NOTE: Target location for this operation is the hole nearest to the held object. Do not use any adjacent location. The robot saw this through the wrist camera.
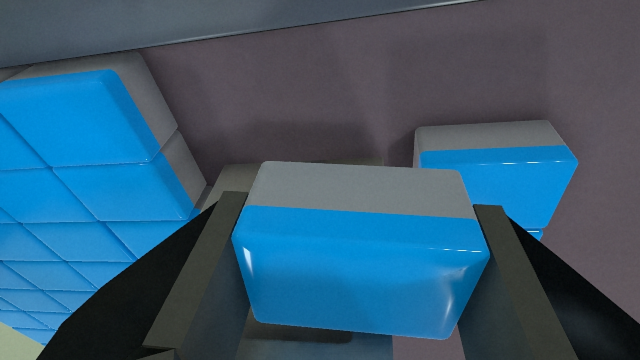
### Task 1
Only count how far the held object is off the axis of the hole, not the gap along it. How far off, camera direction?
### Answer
12.3 mm too close to the camera.
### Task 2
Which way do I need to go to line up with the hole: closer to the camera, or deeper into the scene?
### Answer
Deeper into the scene.
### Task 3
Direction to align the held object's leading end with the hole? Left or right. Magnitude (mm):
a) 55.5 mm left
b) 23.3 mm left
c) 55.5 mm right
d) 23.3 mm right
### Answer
b
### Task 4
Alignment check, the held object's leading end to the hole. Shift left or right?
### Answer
left
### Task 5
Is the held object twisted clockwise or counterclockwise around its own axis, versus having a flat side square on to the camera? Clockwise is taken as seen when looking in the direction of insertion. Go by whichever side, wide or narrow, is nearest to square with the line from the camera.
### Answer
counterclockwise
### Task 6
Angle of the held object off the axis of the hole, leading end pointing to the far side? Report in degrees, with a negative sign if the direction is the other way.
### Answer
0.0
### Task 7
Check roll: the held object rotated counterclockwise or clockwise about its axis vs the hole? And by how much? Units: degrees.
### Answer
0.7° counterclockwise
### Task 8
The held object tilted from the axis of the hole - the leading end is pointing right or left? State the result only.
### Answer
left
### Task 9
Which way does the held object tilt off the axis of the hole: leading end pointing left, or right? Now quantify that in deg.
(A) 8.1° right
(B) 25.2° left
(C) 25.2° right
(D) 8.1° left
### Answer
D
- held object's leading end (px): (350, 288)
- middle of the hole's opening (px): (272, 294)
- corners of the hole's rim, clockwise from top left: (214, 256), (355, 257), (351, 345), (181, 334)
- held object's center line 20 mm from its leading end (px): (354, 244)
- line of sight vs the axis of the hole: 33.1°
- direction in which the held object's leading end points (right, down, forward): [0.02, 0.78, 0.63]
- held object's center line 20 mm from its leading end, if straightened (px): (343, 248)
